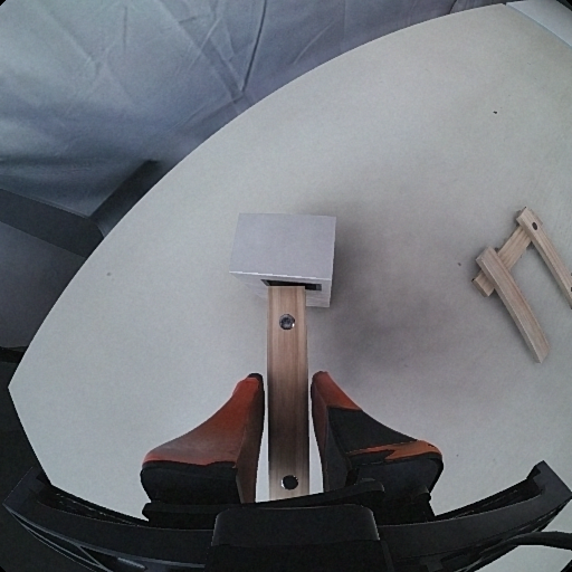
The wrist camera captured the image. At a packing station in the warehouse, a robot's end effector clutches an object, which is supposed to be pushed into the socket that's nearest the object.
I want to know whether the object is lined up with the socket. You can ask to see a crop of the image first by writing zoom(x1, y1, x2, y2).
zoom(200, 210, 400, 410)
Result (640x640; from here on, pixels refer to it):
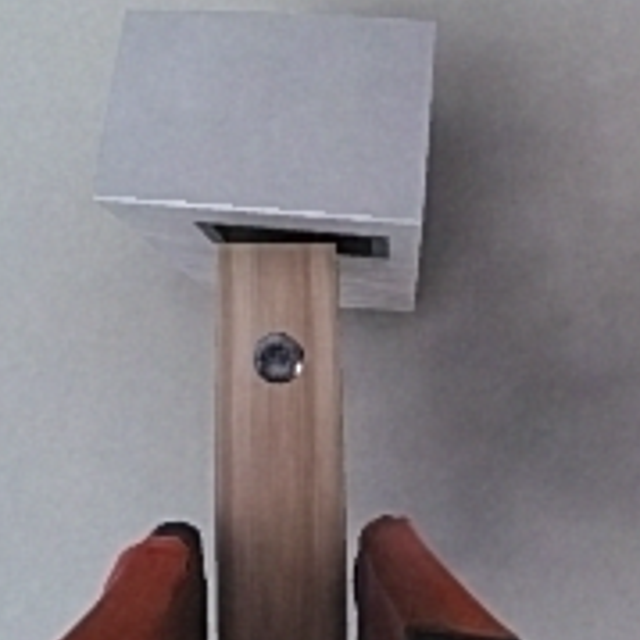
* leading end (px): (276, 250)
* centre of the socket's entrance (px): (294, 240)
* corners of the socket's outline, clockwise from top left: (210, 224), (370, 237), (373, 256), (227, 244)
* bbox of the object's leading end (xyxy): [216, 241, 336, 258]
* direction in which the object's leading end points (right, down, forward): [-0.01, -0.93, 0.36]
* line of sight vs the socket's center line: 77.8°
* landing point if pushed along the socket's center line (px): (277, 239)
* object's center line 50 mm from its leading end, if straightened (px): (238, 574)

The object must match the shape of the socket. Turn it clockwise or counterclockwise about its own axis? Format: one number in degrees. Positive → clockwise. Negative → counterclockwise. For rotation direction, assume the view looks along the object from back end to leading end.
-9.9

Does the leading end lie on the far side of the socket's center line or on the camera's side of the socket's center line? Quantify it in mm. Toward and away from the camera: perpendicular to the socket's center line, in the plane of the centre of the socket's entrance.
Unclear from this view: probably between 1.0 mm to the camera's side and 10.0 mm to the far side. A closer look or another angle would help.

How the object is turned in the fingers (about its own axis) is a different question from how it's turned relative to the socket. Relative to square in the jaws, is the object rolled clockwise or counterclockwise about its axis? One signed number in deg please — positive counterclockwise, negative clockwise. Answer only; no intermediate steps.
-2.2

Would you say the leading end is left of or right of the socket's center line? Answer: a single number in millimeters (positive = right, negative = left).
-2.7

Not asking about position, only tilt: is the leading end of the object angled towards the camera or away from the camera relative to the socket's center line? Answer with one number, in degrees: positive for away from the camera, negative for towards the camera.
9.2

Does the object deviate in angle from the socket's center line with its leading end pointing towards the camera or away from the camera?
away

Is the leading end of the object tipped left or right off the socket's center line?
left

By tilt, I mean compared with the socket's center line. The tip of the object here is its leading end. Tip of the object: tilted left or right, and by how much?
Left by 7.2°
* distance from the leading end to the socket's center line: 2.7 mm
